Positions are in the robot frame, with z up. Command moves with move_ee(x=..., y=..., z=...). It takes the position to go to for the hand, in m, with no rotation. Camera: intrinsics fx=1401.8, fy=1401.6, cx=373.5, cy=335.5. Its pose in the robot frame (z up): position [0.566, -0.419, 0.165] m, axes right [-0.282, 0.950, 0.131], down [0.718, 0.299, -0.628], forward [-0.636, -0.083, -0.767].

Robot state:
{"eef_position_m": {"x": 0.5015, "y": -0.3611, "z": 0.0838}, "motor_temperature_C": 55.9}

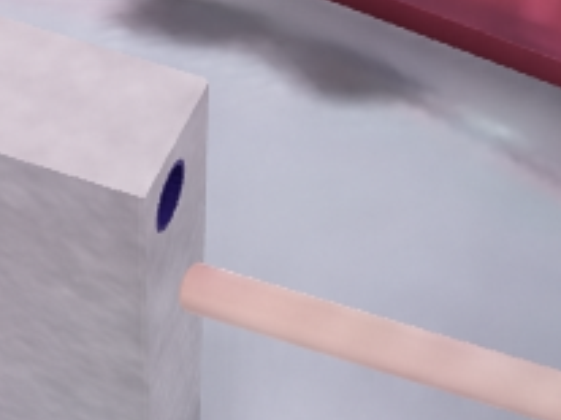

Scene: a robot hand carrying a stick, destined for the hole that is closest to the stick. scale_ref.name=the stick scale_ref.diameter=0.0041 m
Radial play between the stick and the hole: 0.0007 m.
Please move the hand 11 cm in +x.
move_ee(x=0.6115, y=-0.3611, z=0.0838)
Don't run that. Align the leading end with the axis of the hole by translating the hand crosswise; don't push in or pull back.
move_ee(x=0.4924, y=-0.3611, z=0.0836)
